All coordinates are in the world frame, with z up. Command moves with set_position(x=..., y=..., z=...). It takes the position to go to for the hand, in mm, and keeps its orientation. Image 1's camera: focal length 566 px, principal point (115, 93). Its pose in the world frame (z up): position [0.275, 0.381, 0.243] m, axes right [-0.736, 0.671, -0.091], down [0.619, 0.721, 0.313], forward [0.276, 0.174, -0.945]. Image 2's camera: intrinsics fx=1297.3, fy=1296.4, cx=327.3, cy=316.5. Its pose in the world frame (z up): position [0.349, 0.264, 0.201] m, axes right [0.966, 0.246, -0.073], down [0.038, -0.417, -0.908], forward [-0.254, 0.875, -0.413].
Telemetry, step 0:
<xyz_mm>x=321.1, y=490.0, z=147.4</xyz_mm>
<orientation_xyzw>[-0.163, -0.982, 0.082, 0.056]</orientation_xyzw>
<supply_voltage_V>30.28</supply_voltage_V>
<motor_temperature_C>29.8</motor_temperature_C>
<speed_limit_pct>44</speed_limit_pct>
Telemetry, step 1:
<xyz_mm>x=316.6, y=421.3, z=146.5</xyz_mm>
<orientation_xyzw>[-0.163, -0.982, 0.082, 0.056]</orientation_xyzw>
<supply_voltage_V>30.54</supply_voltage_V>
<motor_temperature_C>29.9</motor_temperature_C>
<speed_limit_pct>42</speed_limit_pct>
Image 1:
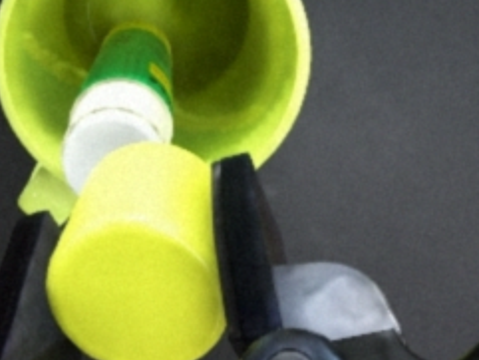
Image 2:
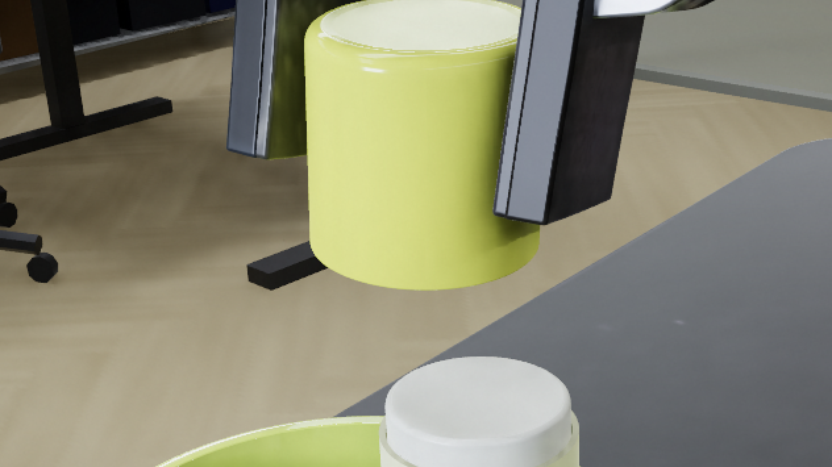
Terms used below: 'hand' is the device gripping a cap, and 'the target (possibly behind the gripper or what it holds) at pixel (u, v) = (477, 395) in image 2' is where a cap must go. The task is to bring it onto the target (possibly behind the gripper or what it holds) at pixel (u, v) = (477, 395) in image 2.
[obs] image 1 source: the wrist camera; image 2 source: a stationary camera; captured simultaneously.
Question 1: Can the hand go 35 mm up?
set_position(x=316.6, y=421.3, z=181.5)
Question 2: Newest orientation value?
[-0.163, -0.982, 0.082, 0.056]
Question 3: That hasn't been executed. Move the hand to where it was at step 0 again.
set_position(x=321.1, y=490.0, z=147.4)
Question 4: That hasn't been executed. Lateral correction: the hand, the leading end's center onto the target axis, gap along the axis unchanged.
set_position(x=324.4, y=413.8, z=146.5)
